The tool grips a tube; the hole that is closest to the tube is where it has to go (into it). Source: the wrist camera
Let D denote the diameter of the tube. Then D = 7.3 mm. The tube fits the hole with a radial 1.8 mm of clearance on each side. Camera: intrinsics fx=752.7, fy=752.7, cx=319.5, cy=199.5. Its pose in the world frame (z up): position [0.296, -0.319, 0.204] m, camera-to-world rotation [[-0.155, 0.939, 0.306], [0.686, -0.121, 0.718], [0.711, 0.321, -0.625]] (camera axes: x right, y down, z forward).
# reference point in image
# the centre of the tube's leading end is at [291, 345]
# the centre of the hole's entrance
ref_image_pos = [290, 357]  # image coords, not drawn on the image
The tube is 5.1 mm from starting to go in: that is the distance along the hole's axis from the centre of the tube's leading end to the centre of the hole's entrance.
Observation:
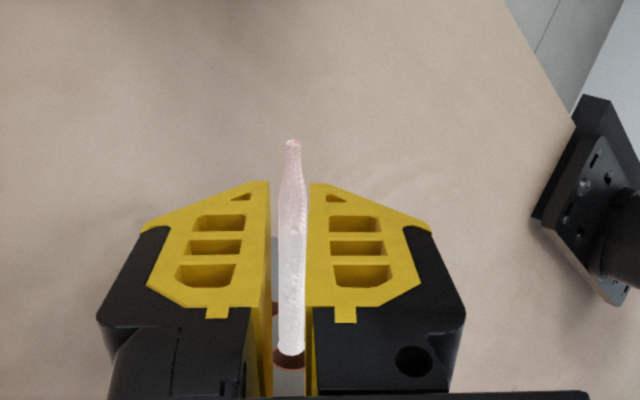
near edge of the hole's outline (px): [289, 369]
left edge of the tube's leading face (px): [277, 345]
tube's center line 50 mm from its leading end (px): [293, 188]
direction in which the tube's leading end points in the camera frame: [-0.03, 0.84, 0.54]
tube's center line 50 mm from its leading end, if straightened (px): [308, 172]
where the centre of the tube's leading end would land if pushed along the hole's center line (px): [289, 362]
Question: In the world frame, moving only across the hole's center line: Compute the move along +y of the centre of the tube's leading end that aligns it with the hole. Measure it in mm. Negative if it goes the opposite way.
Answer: 1.6
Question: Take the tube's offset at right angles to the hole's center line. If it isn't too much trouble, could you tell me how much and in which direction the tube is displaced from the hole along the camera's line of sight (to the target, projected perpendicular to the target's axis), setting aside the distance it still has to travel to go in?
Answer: 2.1 mm toward the camera
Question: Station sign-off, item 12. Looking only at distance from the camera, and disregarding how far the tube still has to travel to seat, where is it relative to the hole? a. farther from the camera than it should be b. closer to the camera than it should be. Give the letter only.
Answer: b
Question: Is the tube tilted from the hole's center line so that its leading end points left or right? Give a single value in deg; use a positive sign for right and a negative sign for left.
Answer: 4
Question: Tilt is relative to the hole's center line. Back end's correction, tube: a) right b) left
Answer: a
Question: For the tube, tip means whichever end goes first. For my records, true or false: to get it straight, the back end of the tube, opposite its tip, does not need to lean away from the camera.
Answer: False
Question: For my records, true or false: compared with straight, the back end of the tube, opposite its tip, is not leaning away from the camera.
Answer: True
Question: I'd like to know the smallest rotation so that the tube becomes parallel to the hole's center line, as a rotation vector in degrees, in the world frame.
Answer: [0, -5, -11]
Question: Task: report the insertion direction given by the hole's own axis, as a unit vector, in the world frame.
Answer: [1.00, 0.08, 0.00]
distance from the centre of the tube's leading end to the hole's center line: 2.1 mm
